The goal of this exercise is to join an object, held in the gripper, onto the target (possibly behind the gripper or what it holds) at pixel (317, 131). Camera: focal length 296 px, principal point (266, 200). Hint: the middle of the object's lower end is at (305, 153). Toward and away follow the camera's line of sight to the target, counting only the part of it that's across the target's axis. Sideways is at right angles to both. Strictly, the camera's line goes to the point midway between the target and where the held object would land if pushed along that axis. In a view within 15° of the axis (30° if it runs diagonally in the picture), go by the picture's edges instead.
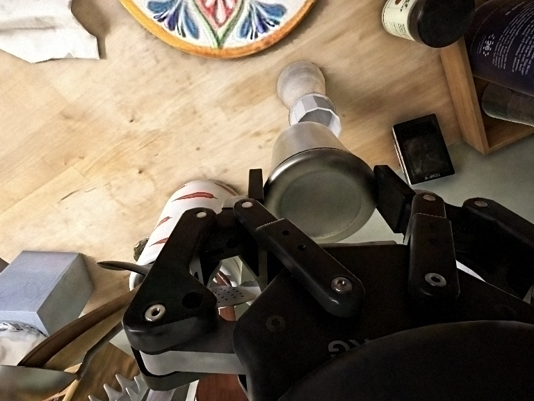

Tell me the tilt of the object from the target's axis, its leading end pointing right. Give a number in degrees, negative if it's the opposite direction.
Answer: -0.6
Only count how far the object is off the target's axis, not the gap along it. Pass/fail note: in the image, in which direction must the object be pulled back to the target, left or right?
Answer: Right
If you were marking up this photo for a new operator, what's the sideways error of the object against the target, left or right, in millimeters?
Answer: Left, 14.7 mm
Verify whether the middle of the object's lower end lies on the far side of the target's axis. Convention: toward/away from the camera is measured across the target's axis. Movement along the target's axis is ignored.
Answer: no
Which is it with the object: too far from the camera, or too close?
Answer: Too close to the camera, 11.8 mm.
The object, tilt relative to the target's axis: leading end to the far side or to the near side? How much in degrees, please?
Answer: near side, 3.0°
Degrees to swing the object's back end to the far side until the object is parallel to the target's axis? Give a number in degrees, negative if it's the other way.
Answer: -3.0
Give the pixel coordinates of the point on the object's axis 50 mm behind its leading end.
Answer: (316, 193)
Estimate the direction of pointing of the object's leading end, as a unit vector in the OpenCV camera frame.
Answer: [-0.03, -0.59, 0.81]
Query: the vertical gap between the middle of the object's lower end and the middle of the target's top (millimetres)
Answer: 60.3 mm
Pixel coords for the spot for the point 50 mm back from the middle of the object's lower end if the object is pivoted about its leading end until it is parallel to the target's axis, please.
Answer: (314, 189)
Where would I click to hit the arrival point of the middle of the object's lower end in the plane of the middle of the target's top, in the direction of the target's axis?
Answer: (298, 124)
